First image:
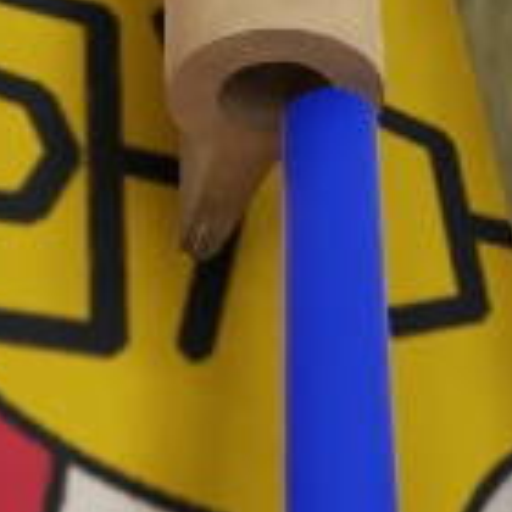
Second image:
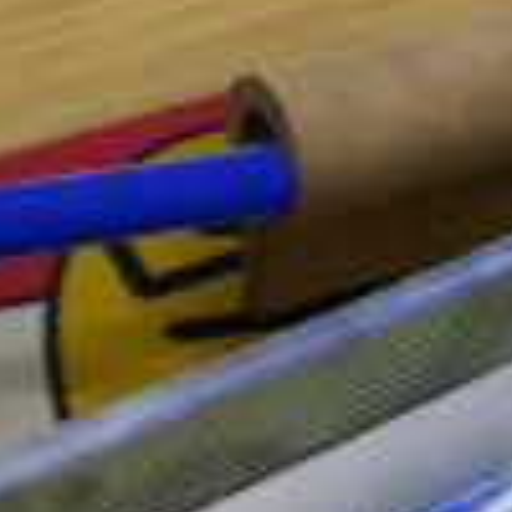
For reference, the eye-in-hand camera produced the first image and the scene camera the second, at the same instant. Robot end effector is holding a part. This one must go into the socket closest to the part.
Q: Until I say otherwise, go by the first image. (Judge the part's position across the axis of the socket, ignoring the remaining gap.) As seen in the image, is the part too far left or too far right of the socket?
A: Too far right

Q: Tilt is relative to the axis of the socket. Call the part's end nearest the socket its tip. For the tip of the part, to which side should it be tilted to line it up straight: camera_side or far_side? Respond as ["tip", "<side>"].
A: ["tip", "camera_side"]

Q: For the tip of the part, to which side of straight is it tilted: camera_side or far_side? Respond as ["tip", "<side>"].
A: ["tip", "far_side"]

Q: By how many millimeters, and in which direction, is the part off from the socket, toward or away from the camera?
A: 2 mm away from the camera
